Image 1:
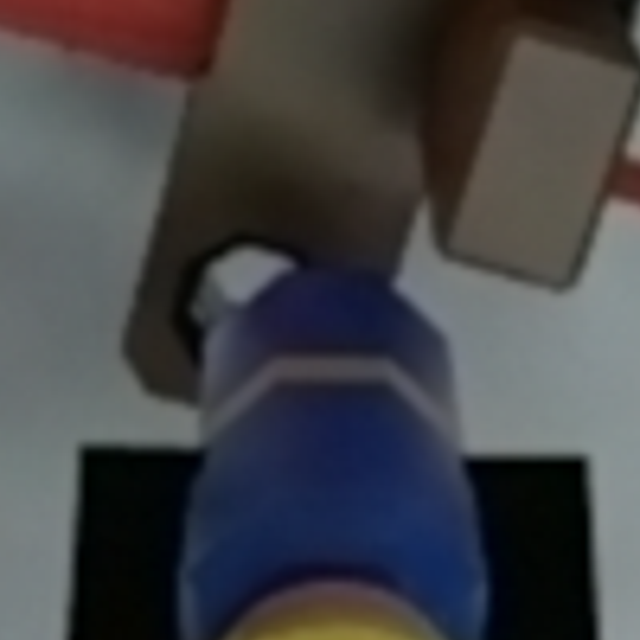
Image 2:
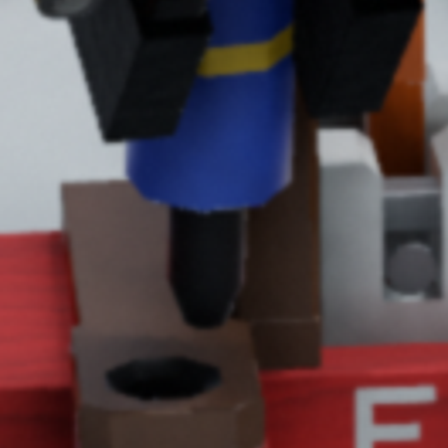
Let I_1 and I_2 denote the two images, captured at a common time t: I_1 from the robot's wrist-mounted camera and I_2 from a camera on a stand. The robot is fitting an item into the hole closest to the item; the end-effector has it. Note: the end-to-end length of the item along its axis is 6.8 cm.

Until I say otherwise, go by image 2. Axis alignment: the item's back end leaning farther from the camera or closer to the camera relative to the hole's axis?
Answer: Closer
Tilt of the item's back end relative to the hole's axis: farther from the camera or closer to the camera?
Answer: Closer
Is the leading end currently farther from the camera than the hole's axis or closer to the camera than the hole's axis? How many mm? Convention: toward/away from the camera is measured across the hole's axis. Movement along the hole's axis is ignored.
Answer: Farther, 5 mm
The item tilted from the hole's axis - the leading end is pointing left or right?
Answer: Left
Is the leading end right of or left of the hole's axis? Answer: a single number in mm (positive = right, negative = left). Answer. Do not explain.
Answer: 4
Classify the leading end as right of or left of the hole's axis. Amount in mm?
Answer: Right, 4 mm
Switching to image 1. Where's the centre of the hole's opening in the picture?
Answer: (251, 313)
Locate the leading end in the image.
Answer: (326, 292)
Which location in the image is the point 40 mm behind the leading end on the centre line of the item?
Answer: (331, 549)
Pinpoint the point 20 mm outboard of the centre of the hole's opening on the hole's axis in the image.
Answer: (237, 407)
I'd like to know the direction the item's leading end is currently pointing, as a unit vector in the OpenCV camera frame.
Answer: [-0.01, -0.44, 0.90]
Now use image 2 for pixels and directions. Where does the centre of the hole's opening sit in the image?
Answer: (163, 379)
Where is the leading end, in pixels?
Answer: (204, 322)
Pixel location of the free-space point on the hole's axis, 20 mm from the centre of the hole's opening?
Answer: (159, 198)
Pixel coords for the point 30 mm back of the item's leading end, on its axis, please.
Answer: (210, 54)
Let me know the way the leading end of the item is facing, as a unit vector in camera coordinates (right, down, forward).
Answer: [-0.02, 0.90, 0.43]
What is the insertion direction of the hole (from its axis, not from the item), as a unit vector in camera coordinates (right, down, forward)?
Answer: [0.02, 0.92, 0.38]
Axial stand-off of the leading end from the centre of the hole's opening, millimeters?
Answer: 4 mm
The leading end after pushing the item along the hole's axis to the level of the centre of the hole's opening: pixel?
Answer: (205, 361)
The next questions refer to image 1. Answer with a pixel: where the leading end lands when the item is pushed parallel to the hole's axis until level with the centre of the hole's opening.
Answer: (327, 274)
